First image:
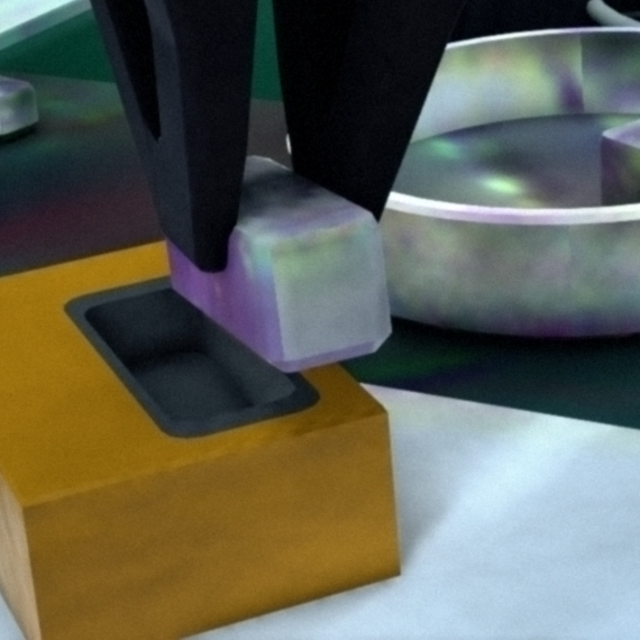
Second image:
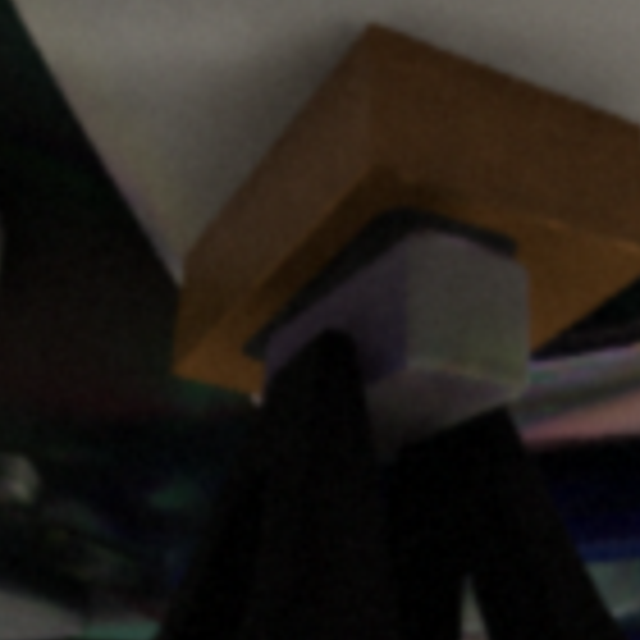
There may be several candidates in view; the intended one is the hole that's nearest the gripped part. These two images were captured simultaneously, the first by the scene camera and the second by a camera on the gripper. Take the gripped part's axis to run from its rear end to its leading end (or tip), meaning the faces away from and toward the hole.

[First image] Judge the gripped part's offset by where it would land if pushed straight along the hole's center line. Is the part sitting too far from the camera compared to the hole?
No

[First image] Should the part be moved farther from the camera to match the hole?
Yes

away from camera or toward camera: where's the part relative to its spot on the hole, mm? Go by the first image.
toward camera, 14.1 mm

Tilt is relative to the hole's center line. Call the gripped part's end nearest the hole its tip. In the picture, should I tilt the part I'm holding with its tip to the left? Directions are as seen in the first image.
Yes

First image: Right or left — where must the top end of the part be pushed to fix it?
It must be pushed to the right.

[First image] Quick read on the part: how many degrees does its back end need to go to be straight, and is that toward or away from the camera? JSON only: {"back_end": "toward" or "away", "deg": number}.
{"back_end": "toward", "deg": 6}

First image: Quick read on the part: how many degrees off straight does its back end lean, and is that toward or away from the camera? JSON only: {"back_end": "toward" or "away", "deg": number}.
{"back_end": "away", "deg": 6}

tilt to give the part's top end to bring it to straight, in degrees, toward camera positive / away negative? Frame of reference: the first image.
+6°

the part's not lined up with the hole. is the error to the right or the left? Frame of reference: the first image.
to the right
